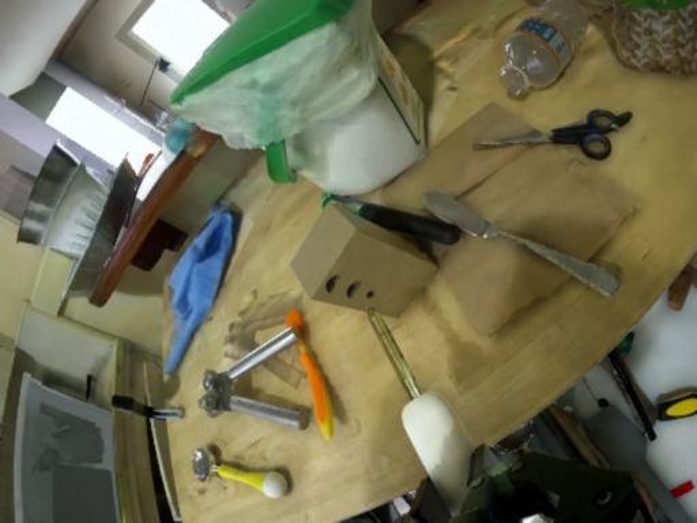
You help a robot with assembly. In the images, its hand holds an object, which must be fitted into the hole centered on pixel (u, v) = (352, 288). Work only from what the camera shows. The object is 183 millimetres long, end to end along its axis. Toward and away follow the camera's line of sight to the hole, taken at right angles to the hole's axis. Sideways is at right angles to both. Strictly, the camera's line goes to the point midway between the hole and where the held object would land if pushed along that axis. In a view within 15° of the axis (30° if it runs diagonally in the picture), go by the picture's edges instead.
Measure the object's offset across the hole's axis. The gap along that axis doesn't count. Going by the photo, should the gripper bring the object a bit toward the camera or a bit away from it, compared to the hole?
A bit away from the camera, 8.2 mm.

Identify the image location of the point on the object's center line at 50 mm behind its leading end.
(402, 370)

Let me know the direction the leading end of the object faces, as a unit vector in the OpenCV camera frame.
[-0.38, -0.67, 0.63]

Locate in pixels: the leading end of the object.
(367, 306)

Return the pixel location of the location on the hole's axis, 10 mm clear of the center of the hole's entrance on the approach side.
(359, 297)

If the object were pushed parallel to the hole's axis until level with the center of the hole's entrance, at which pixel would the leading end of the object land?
(348, 282)

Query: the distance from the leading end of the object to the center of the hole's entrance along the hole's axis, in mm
27.3 mm

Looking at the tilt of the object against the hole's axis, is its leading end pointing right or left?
right

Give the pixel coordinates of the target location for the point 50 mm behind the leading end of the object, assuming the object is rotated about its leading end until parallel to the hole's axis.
(410, 361)

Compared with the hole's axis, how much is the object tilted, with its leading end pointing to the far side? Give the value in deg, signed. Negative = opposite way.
-5

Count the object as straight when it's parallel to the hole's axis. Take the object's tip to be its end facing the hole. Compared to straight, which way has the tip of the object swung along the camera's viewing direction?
Toward the camera
